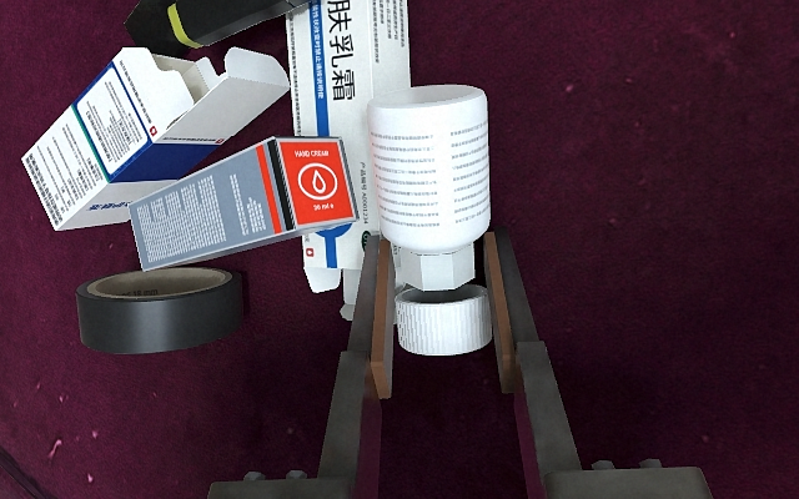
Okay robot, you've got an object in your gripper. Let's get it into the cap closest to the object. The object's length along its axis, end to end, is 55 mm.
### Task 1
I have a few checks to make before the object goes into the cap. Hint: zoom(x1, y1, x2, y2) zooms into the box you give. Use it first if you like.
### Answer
zoom(280, 30, 570, 320)
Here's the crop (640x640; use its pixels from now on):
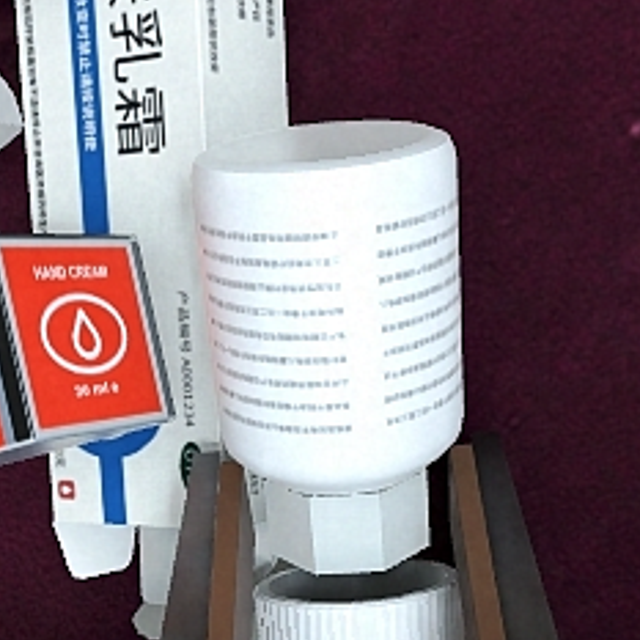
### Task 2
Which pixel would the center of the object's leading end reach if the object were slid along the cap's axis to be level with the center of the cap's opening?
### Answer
(352, 573)
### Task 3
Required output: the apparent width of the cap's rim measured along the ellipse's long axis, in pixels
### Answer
180
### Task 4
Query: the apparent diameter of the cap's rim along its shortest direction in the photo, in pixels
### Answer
40
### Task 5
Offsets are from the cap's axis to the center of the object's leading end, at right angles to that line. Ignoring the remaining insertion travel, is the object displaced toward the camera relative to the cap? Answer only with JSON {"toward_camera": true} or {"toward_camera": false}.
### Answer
{"toward_camera": false}
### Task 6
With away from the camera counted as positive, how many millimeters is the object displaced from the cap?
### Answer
4 mm
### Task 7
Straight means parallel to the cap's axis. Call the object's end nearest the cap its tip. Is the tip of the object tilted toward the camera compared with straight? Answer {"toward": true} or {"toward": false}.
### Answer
{"toward": false}
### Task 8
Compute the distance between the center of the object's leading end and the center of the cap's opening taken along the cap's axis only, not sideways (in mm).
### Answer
6
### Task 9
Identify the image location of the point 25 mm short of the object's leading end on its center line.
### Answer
(337, 370)
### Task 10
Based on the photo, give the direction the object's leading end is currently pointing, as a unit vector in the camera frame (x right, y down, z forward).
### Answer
[0.10, 0.90, 0.42]
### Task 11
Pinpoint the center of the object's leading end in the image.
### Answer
(349, 534)
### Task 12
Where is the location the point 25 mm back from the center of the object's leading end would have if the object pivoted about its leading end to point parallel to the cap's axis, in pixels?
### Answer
(336, 360)
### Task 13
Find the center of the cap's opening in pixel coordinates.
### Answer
(357, 579)
